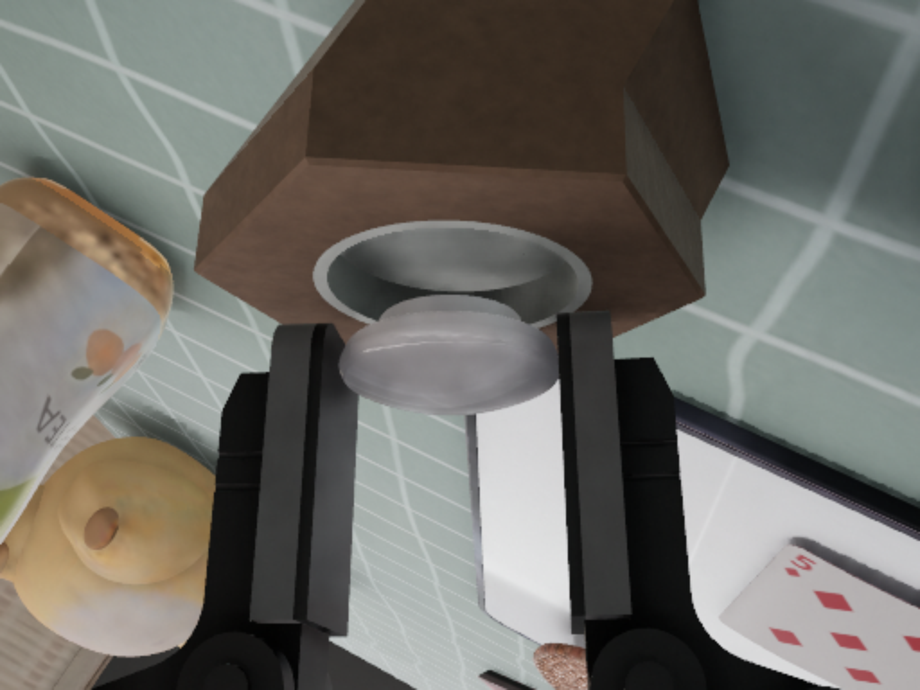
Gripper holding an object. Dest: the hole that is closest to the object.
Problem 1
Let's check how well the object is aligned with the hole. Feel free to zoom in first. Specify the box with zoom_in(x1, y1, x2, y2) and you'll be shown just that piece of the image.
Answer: zoom_in(130, 90, 580, 540)
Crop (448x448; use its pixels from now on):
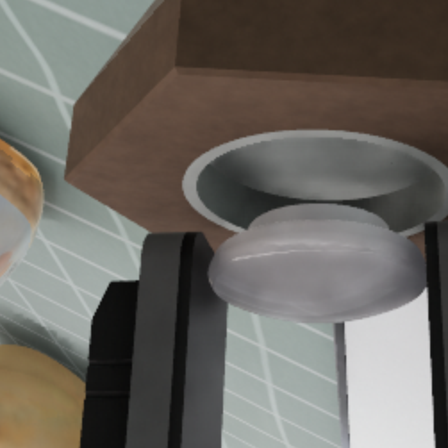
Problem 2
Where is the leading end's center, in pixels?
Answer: (318,232)
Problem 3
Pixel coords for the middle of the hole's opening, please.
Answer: (321,195)
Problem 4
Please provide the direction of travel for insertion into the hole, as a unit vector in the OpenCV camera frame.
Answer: [0.03, -0.93, 0.36]
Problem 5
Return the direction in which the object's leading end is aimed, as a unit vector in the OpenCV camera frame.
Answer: [0.00, -0.93, 0.37]
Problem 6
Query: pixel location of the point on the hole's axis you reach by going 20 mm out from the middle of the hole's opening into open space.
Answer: (316,336)
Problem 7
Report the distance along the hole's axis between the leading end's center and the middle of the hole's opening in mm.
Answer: 4.6 mm
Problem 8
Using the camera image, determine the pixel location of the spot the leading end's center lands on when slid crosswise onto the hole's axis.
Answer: (320,226)
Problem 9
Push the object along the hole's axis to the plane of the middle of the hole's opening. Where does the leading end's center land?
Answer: (319,201)
